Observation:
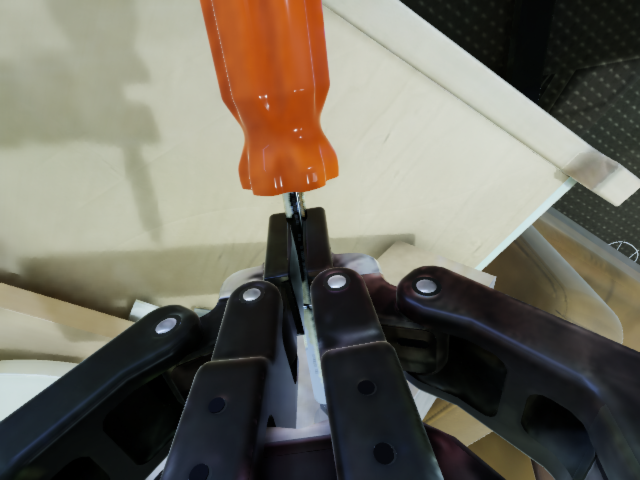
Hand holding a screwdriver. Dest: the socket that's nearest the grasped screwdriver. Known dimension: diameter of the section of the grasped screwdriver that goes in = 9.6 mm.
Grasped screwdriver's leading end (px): [329, 415]
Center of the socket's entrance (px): [329, 418]
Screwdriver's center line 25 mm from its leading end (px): [322, 372]
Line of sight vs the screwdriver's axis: 38°
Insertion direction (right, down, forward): [0.10, 0.80, 0.59]
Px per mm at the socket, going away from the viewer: 2.3
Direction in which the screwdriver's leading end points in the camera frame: [0.12, 0.89, 0.43]
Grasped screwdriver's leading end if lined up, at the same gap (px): [328, 413]
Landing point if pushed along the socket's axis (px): [329, 420]

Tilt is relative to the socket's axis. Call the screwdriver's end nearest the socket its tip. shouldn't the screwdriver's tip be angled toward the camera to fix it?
no
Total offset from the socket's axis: 1.0 mm
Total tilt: 10°
